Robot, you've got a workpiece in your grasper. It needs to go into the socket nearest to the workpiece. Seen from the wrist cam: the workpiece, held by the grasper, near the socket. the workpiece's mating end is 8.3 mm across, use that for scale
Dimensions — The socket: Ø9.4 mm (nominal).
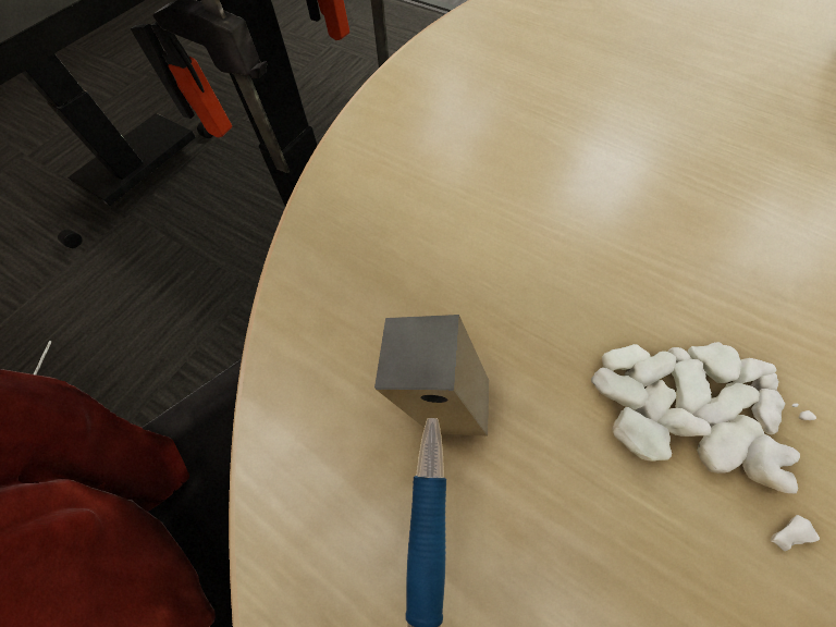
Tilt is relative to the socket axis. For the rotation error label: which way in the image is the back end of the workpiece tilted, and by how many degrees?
Right, 3°
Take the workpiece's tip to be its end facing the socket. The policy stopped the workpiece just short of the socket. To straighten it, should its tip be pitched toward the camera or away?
Its tip should be pitched away from the camera.
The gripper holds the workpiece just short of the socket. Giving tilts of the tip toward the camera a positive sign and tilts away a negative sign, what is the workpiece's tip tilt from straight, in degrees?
+9°
